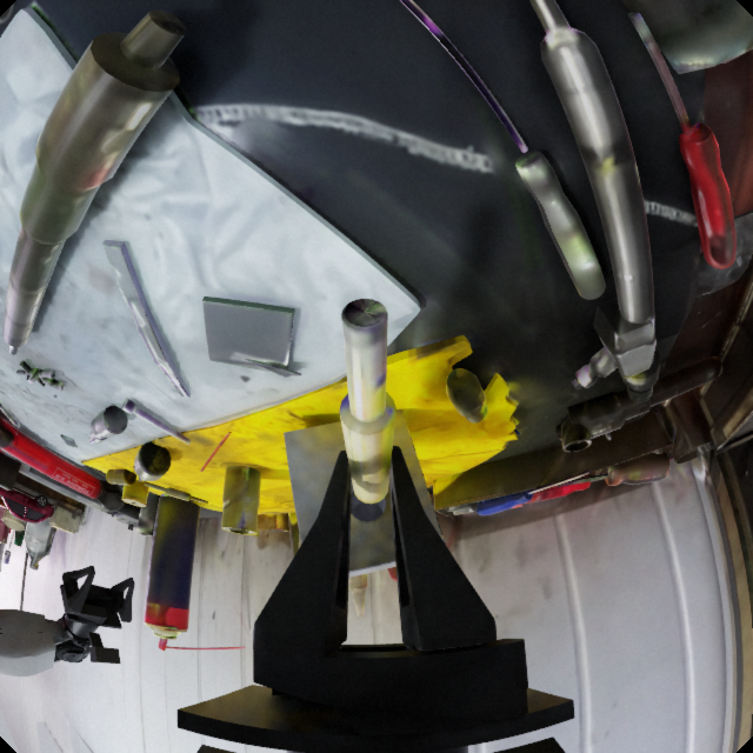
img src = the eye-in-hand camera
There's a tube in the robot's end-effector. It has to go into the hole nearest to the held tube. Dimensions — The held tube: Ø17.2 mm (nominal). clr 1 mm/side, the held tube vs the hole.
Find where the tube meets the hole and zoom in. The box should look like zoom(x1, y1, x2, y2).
zoom(300, 420, 420, 540)
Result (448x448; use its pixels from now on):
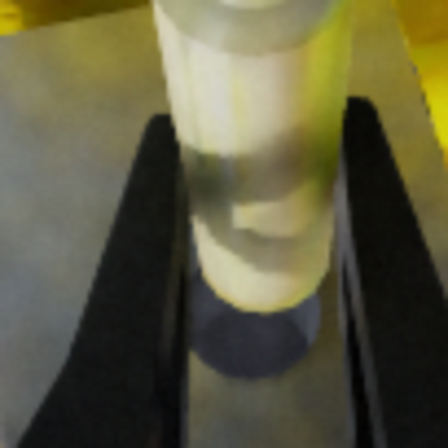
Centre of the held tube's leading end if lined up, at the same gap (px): (249, 294)
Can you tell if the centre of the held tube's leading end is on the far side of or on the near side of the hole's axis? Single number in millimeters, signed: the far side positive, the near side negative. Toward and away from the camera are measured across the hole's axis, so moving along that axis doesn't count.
5.9
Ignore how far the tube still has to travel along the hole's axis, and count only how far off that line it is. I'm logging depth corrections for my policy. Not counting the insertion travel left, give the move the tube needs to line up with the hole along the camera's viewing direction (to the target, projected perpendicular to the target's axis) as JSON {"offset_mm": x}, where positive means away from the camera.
{"offset_mm": -5.9}
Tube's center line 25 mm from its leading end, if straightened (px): (264, 188)
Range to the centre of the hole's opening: 18.8 cm
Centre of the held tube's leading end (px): (264, 251)
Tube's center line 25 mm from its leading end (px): (261, 185)
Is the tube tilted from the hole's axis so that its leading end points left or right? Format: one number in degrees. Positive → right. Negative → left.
1
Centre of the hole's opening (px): (250, 312)
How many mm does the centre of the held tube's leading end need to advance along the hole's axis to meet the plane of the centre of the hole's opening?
Hard to tell from nearly end-on: about 1 to 21 mm. A look from the side would help.
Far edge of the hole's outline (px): (249, 246)
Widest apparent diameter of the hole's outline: 141 px
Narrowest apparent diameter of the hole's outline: 131 px
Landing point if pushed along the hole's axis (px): (264, 272)
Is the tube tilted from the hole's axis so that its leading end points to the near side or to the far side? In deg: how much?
1 deg to the near side
